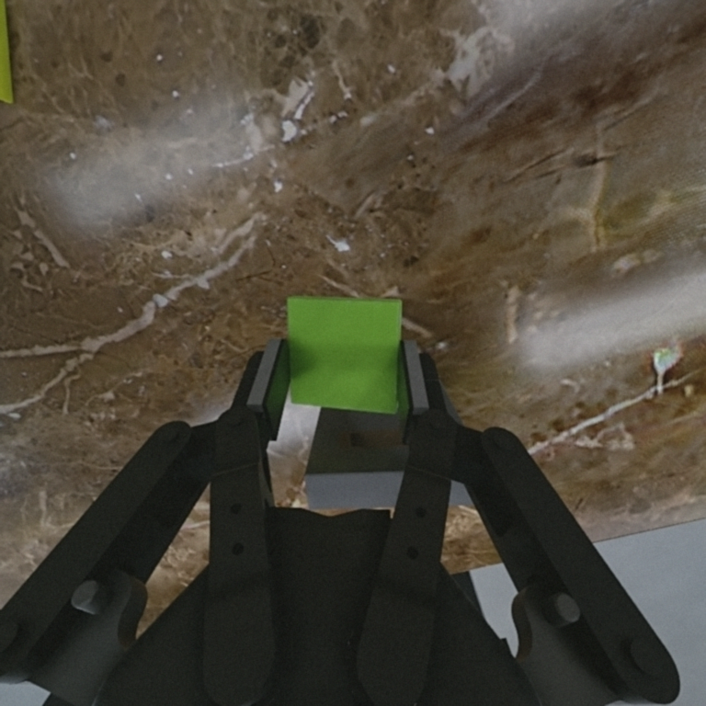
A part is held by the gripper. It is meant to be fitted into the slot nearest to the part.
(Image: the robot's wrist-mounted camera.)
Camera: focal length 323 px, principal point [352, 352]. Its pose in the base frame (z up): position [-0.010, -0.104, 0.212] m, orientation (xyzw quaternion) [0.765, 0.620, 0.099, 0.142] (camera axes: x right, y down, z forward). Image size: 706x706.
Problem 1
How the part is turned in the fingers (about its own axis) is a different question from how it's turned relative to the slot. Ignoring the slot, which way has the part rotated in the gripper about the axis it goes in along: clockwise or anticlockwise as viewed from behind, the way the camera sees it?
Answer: clockwise
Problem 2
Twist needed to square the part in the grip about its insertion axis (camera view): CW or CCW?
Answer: CCW
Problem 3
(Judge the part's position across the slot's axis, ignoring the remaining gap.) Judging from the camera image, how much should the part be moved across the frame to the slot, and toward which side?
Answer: 25.8 mm toward the right
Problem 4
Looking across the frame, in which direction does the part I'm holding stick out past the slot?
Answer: To the left.
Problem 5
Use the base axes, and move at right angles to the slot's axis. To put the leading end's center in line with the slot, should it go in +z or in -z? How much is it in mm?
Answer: -z, 9.1 mm
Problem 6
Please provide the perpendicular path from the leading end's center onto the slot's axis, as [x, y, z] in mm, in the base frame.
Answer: [3.9, 25.6, -9.1]
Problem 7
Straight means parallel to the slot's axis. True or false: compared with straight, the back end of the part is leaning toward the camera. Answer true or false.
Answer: false
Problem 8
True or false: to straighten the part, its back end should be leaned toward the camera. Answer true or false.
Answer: true
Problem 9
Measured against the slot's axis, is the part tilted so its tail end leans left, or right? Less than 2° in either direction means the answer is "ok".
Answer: right
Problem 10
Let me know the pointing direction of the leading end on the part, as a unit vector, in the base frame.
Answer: [0.97, -0.22, 0.11]
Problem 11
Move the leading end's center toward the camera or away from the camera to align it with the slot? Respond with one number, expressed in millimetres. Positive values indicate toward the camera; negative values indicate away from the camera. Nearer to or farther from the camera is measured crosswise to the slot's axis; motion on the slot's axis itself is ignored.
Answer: -9.4
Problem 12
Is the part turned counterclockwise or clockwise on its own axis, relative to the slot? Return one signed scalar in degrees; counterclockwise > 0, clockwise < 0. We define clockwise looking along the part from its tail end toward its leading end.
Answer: -10
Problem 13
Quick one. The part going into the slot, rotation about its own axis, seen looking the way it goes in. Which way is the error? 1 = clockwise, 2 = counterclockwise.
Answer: 1
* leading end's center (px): [344, 405]
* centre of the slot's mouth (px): [399, 437]
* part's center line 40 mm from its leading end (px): [344, 318]
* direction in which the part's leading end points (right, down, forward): [-0.01, 0.97, 0.24]
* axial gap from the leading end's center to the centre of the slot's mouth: 24.9 mm
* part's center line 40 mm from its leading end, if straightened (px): [337, 320]
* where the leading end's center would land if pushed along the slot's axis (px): [347, 450]
